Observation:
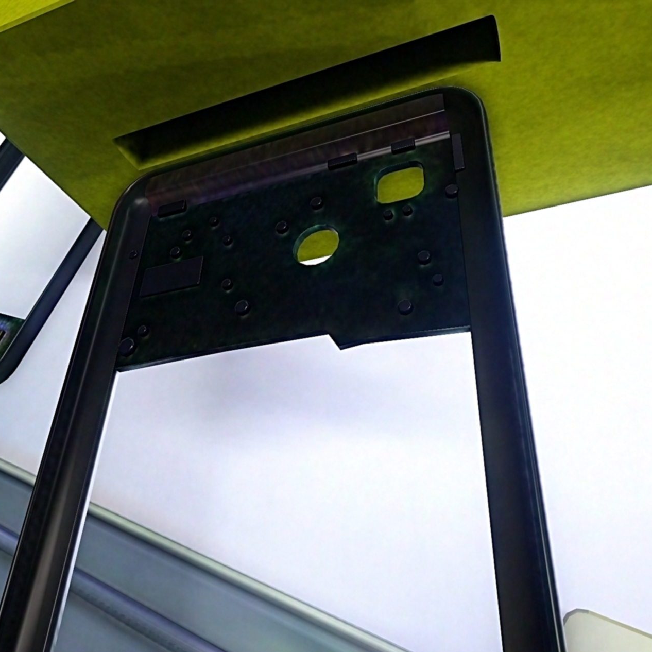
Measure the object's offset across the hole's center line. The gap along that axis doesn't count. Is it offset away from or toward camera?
Away

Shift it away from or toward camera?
Toward
